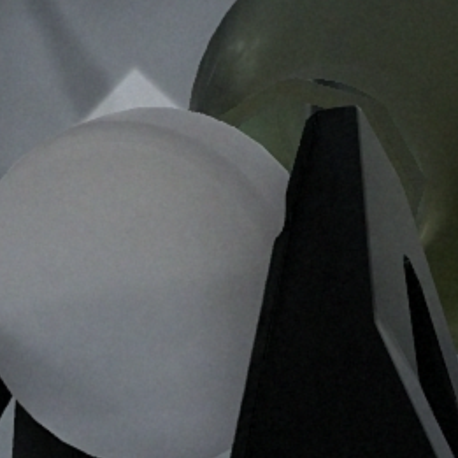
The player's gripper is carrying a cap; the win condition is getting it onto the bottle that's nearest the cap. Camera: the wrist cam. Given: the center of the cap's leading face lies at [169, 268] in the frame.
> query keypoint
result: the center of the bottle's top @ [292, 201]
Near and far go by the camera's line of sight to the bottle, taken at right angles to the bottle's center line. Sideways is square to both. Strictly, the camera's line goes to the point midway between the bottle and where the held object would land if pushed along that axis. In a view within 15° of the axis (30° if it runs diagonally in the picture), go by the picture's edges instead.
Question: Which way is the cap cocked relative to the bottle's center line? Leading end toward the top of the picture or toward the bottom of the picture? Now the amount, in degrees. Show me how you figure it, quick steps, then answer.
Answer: Leading end at [169, 268]
10 mm back along its center line: [129, 298]
If it were straight, that would be at [128, 292]
The difference has a component of 6.6 px toward the bottom of the picture
At about 11.51 px/mm, that's 6.6 / 11.51 = 0.6 mm
Its tail end leans asin(0.6 / 10) = 3° that way, so its leading end points toward the top of the picture
So: Up, 3°
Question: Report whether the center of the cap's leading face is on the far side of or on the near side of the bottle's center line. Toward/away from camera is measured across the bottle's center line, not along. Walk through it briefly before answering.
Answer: Leading end at [169, 268], bottle at [292, 201]
Gap along the axis ≈ 20.2 mm
Pushed straight on, it lands at [234, 231]
Its miss has a component of 65.9 px to the far side
Scale that way ≈ 8.65 px/mm
Offset = 65.9 / 8.65 = 7.6 mm
So: Far side
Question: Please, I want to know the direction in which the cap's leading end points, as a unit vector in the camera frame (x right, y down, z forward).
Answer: [0.38, -0.21, 0.90]
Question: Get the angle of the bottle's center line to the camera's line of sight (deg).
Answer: 17°
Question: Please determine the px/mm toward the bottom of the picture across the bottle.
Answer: 9.2
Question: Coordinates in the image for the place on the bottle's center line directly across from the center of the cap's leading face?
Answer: [236, 234]
